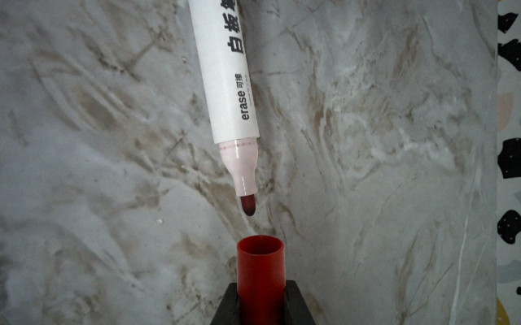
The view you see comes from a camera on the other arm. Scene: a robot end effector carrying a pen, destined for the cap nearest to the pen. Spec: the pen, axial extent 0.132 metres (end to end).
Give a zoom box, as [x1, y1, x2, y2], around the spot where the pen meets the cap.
[180, 130, 350, 300]
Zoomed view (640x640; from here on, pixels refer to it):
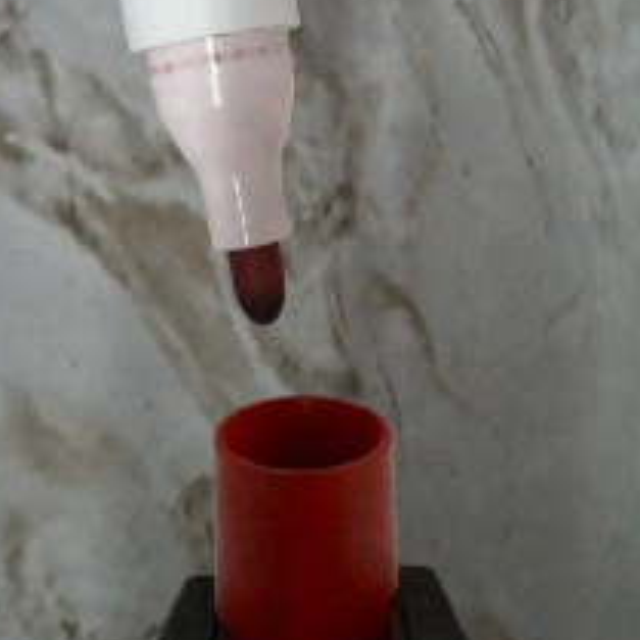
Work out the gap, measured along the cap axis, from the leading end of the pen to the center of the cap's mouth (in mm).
7.4 mm
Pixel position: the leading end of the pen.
(266, 325)
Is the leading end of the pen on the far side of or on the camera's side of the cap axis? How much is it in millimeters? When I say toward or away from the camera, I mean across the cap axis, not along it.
far side, 6.4 mm
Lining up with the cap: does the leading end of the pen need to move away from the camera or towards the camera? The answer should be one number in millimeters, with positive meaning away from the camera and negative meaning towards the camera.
-6.4
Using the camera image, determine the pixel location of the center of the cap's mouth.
(302, 431)
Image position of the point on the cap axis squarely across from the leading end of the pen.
(301, 349)
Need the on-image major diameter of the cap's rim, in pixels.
154 px
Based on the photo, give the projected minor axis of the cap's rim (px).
69 px
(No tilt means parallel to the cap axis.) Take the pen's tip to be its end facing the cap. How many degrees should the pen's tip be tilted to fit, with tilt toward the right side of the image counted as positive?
-9°
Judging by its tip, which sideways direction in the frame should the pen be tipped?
Left
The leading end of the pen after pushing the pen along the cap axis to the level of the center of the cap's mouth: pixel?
(268, 401)
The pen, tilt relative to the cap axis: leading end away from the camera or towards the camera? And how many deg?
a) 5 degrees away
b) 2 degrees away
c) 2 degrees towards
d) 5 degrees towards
d
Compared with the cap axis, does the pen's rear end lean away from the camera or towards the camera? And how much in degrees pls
away, 5 degrees
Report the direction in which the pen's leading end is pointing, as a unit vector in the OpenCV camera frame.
[0.17, 0.98, 0.05]
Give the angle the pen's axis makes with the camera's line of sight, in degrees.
76 degrees
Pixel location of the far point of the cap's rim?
(300, 398)
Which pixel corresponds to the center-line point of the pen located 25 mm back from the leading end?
(219, 56)
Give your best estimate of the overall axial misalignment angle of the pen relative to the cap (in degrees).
10 degrees
